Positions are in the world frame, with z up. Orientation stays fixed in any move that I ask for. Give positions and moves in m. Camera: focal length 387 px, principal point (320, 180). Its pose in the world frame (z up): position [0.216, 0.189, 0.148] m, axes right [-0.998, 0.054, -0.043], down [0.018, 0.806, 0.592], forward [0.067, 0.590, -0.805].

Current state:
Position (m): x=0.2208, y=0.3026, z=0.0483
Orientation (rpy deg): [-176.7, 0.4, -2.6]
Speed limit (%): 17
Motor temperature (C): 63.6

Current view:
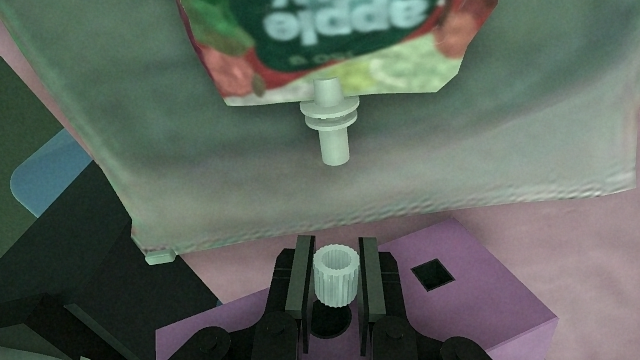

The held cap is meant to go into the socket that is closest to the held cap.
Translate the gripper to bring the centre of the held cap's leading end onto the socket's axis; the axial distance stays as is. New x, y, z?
x=0.2257, y=0.3030, z=0.0482
